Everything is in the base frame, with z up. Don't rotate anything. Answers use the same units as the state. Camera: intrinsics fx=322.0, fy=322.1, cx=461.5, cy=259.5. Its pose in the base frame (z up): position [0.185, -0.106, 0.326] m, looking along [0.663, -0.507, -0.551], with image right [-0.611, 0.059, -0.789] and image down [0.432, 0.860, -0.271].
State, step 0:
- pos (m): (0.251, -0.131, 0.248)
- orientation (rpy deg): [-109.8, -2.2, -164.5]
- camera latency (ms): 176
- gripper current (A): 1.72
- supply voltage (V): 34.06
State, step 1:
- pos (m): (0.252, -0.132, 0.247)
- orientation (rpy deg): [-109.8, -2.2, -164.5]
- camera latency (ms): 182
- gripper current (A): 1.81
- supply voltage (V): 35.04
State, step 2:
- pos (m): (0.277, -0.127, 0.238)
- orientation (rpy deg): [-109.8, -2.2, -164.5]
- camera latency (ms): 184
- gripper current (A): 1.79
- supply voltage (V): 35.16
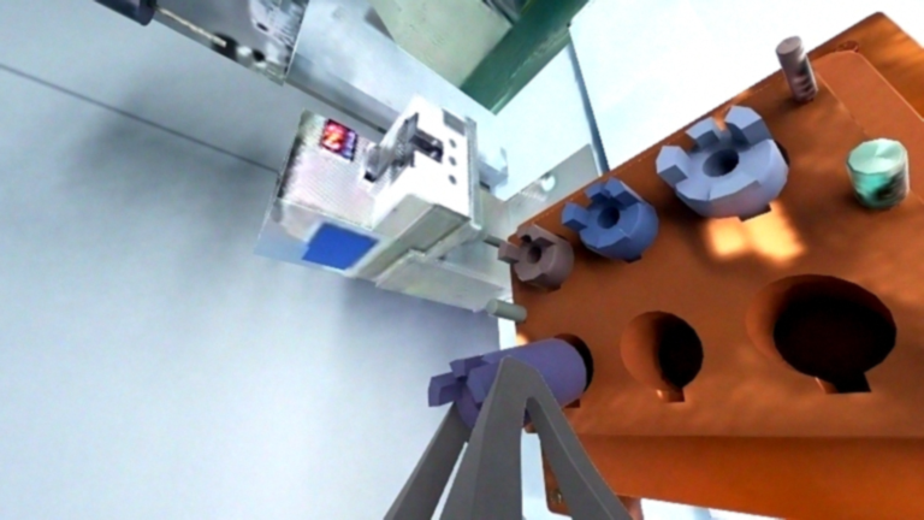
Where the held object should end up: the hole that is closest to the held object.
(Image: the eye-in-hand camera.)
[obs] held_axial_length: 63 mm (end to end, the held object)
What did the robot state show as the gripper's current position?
(0.277, -0.127, 0.238)
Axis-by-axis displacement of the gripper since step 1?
(0.025, 0.005, -0.009)
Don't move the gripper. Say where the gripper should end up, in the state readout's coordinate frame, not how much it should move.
(0.277, -0.127, 0.238)
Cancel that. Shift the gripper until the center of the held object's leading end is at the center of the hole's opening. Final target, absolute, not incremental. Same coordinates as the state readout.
(0.277, -0.128, 0.231)
